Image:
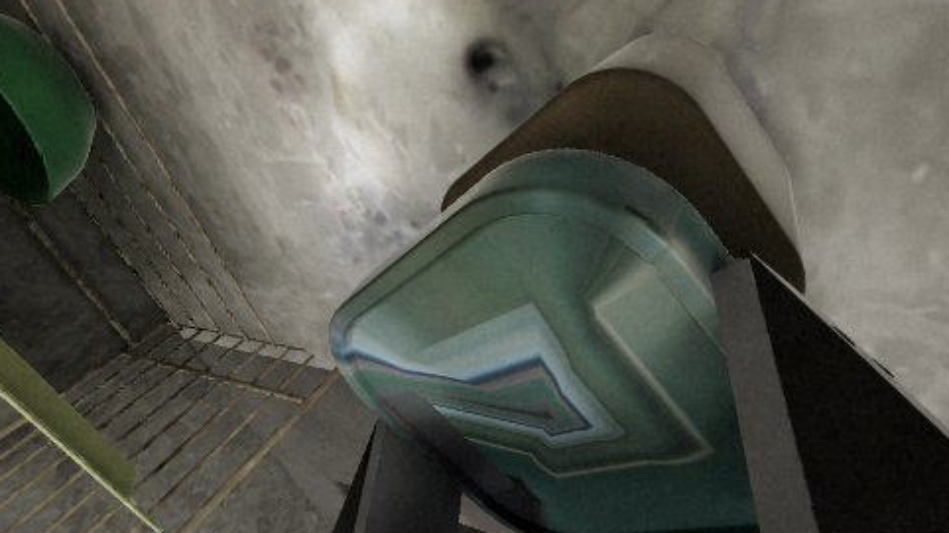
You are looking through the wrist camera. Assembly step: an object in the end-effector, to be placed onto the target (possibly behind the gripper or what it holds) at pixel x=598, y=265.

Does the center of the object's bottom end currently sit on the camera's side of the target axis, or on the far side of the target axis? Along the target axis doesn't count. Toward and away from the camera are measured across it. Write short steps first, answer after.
Leading end at (565, 379), target at (598, 265)
Gap along the axis ≈ 39.3 mm
Pushed straight on, it lands at (609, 282)
Its miss has a component of 11.1 px away from the camera
Scale that way ≈ 2.62 px/mm
Offset = 11.1 / 2.62 = 4.2 mm
Final answer: far side

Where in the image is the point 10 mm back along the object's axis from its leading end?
(551, 412)

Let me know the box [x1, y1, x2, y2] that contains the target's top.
[438, 77, 803, 386]

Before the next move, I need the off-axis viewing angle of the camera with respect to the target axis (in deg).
38°

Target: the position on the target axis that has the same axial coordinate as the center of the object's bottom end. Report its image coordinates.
(551, 359)
